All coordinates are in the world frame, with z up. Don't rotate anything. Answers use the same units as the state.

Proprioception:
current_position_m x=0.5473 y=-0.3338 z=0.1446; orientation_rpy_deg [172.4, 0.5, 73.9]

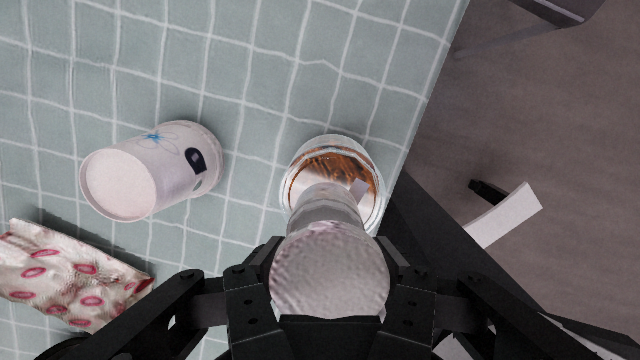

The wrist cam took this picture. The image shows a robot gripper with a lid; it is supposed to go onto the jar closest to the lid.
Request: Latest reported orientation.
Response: [172.4, 0.5, 73.9]
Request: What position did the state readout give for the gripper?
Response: x=0.5473 y=-0.3338 z=0.1446
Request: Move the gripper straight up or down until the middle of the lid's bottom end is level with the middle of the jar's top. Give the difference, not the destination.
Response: x=0.0000 y=0.0000 z=-0.0320
